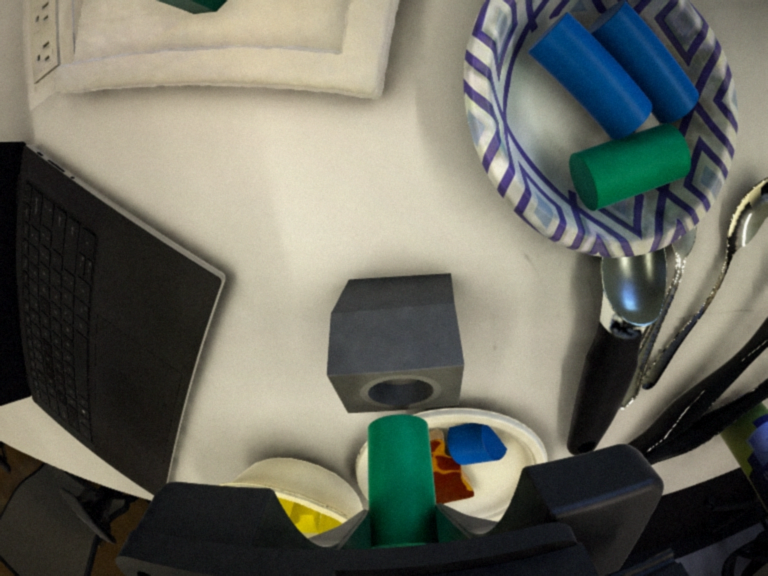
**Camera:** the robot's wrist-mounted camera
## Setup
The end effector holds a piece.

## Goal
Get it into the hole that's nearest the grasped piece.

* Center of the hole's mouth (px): (400, 392)
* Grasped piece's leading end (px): (397, 427)
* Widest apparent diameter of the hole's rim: 66 px
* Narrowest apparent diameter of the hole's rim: 26 px
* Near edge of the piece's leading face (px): (397, 413)
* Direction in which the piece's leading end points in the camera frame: [-0.03, -0.69, 0.73]

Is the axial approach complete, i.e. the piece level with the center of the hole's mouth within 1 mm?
No
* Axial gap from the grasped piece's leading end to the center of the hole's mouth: 14 mm
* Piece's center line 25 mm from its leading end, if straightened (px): (399, 477)
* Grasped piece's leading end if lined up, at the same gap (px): (402, 420)
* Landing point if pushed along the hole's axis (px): (396, 401)

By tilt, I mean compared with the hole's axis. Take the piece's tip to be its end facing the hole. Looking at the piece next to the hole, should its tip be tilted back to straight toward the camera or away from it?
Its tip should be tilted back toward the camera.

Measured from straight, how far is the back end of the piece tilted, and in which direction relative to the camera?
7°, toward the camera

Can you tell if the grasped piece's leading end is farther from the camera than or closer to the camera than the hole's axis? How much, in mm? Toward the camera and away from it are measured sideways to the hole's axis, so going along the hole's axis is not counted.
11 mm farther

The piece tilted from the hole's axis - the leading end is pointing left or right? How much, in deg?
1° left

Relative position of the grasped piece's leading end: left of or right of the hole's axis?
Left

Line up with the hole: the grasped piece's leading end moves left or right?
Right
